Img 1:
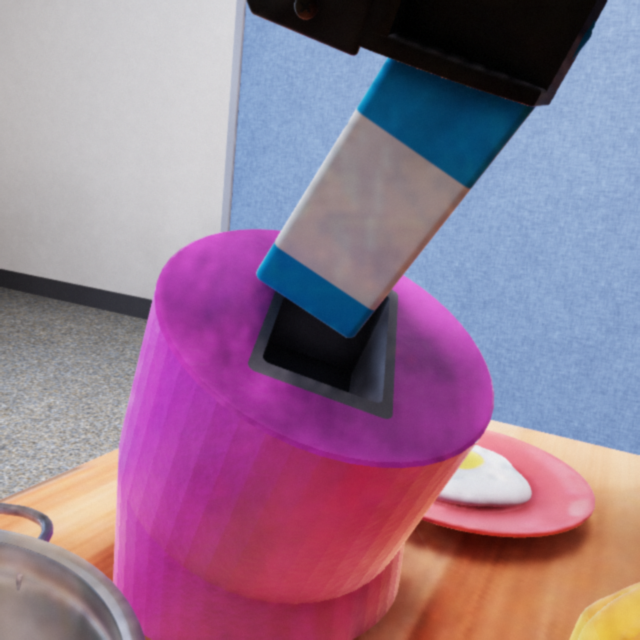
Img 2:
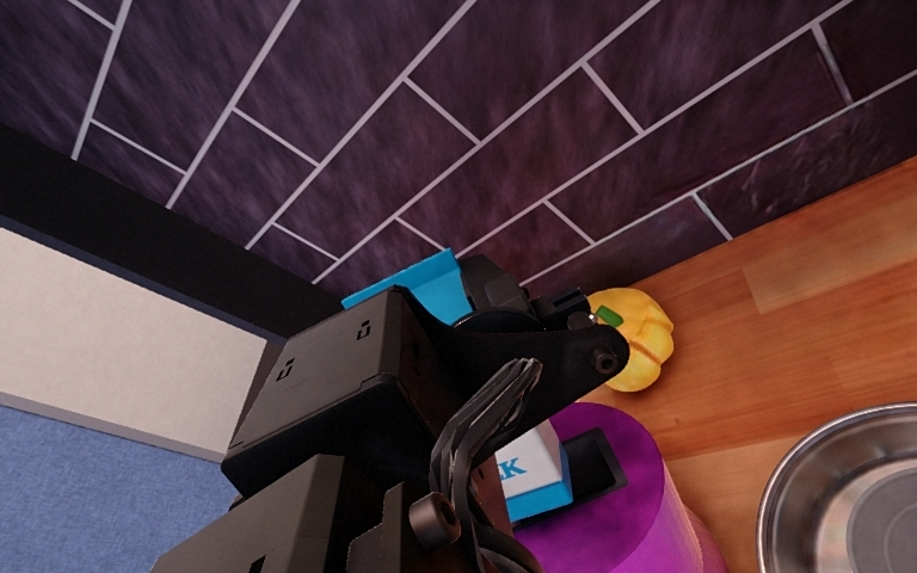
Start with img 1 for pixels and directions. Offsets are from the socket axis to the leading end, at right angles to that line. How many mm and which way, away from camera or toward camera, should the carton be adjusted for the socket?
12.6 mm toward the camera.

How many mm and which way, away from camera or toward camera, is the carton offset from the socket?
12.6 mm away from the camera.

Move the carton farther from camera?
No

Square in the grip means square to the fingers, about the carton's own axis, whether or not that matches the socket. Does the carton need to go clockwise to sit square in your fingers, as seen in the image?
No

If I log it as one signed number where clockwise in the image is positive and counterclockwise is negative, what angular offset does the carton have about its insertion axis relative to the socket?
7°

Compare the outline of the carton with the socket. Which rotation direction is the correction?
Counterclockwise

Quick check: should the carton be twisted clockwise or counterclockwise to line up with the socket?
counterclockwise

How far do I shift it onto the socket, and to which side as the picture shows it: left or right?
7.4 mm to the right

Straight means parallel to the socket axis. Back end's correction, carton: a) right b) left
b

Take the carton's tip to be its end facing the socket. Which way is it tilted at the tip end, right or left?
left
